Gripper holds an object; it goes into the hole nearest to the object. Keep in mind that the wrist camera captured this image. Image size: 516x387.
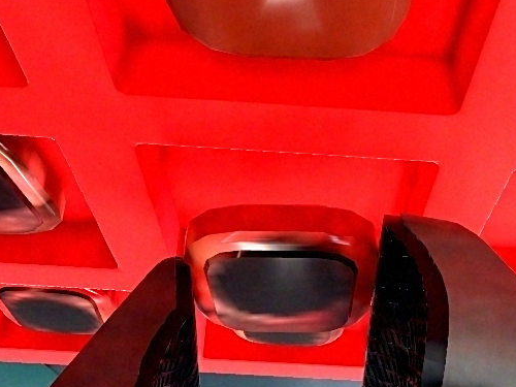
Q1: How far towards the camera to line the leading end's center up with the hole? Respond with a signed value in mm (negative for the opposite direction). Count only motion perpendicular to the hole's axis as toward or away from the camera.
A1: -8.9
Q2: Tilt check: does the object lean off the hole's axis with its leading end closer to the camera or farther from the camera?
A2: farther
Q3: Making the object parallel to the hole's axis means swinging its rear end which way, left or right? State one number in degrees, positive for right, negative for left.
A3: -1.3
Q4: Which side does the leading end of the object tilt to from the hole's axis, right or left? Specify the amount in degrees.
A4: left, 1.3 degrees
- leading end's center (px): [283, 251]
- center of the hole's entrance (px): [287, 227]
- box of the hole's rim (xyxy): [132, 144, 446, 286]
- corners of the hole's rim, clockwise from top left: [132, 144], [446, 160], [396, 286], [172, 275]
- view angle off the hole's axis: 61.8 degrees
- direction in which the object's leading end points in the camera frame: [0.01, -0.89, 0.46]
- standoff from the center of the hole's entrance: 9.8 mm
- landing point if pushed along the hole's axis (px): [285, 204]
